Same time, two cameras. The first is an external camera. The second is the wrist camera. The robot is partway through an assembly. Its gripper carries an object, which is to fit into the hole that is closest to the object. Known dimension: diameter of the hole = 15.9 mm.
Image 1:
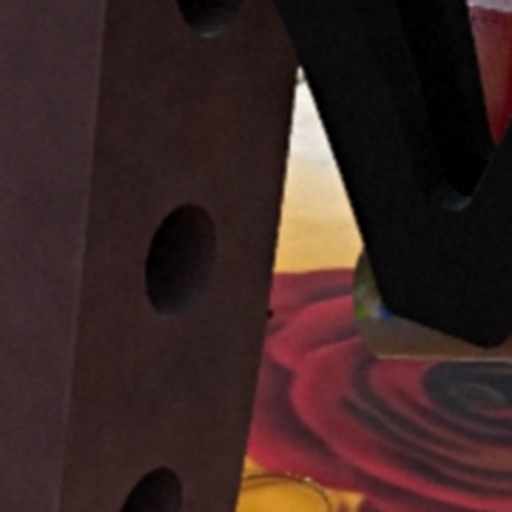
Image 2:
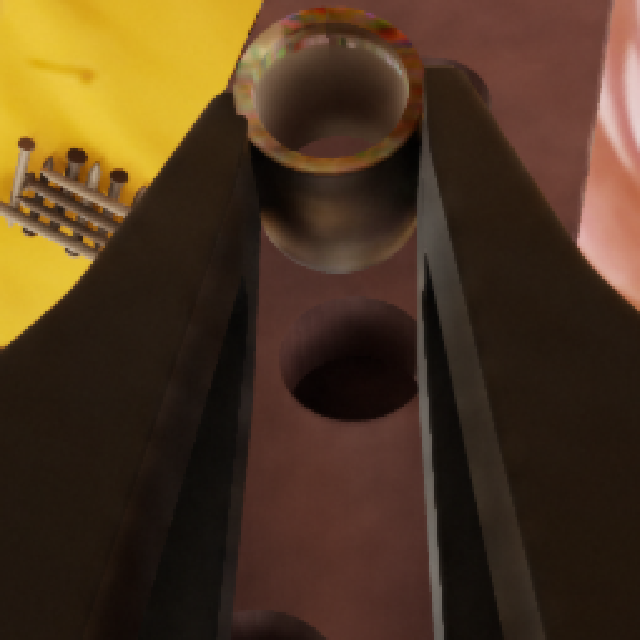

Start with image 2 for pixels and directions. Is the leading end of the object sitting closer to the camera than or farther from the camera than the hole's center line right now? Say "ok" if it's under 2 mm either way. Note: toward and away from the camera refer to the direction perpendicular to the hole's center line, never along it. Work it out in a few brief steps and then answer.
Image 2: leading end at (340, 195), hole at (354, 357)
Image 1: leading end at (383, 295), hole at (182, 261)
Let g be the gap along the axis, d the offset away from image 2's camera, and s the offset to the right in image 2
s ≈ -0.6 mm
In image 2 it looks 14.4 mm out along the axis: 0.55 g + 0.84 d = 14.4
In image 1 it looks 24.3 mm out along the axis: 0.82 g + 0.28 d - 0.5 s = 24.3
Solving: g = 30.2 mm, d = -2.6 mm
Answer: closer
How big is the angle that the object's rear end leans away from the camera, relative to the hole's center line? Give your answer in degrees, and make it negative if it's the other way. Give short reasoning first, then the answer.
Leading end at (340, 195)
10 mm back along its center line: (335, 146)
If it were straight, that would be at (336, 119)
The difference has a component of 23.4 px closer to the camera
At about 8.88 px/mm, that's 23.4 / 8.88 = 2.6 mm
Its rear end leans asin(2.6 / 10) = 15° that way, so its leading end points farther from the camera
Answer: -15
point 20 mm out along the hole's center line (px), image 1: (308, 296)
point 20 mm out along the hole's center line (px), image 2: (349, 242)
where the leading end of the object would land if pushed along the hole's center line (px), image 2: (349, 378)
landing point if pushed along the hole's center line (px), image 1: (183, 242)
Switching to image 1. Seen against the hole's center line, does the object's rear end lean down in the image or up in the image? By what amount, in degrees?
up, 14 degrees
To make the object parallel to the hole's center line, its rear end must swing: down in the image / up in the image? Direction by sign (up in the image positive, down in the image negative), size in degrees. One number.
-14
